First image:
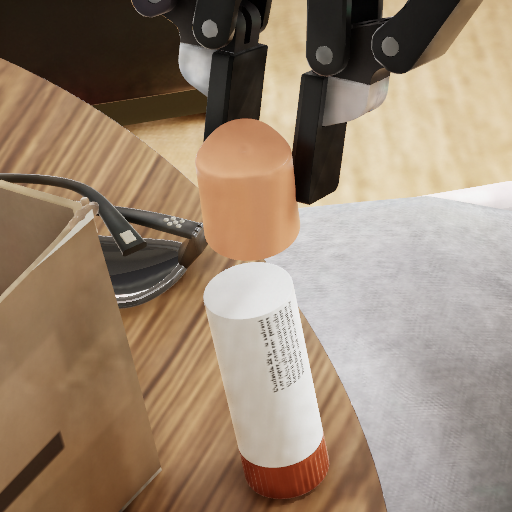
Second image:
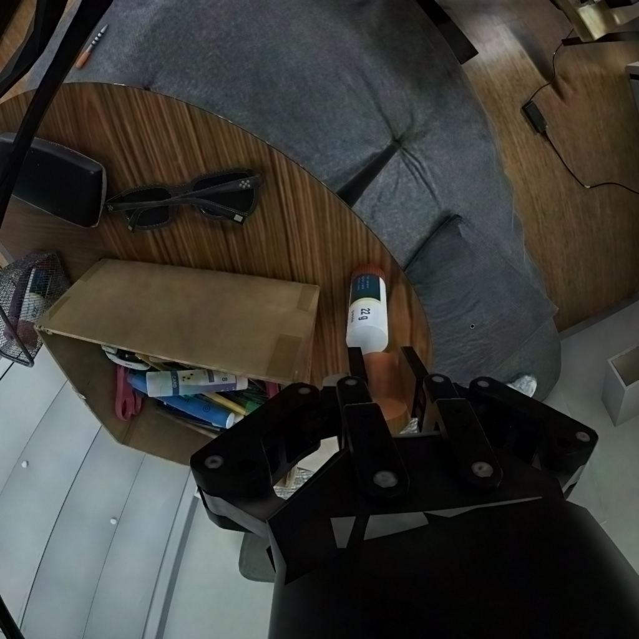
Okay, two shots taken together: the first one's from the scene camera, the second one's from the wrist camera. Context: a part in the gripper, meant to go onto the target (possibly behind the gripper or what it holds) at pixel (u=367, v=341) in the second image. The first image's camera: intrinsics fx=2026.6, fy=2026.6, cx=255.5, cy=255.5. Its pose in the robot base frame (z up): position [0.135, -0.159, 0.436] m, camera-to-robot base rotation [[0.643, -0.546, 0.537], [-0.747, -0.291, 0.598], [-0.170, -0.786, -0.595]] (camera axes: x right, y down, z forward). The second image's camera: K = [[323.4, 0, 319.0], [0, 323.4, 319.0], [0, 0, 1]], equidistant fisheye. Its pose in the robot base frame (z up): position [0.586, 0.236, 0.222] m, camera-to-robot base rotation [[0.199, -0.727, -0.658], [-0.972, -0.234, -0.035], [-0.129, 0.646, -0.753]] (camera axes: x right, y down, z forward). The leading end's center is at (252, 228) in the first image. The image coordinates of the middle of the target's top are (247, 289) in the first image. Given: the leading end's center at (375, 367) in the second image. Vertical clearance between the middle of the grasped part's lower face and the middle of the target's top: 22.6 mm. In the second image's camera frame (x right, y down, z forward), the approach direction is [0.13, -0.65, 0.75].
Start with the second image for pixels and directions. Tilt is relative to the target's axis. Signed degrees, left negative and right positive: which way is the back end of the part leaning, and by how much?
+6.4°
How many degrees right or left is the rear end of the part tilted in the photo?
6.4° right.
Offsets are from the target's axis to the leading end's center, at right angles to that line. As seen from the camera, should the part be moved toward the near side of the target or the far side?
far
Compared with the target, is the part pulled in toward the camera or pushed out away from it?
Pulled in
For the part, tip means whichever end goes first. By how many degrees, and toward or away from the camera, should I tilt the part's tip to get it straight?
3.0 degrees, away from the camera.
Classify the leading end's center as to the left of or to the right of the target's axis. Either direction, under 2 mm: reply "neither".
Right
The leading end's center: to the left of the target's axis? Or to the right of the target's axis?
Right
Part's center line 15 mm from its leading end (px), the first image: (247, 189)
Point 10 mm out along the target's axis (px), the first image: (241, 263)
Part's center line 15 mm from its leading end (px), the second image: (377, 388)
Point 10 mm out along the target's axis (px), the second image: (366, 352)
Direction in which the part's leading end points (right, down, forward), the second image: [0.01, -0.68, 0.73]
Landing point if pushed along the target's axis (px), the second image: (375, 340)
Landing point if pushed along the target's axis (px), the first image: (265, 289)
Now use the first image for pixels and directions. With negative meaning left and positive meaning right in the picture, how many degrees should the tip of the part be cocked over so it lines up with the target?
3.9°
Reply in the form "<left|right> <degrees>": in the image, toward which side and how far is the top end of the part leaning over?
right 3.9
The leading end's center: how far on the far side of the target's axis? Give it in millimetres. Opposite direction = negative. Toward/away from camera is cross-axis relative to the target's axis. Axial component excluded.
-1.8
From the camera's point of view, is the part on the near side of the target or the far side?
The near side.
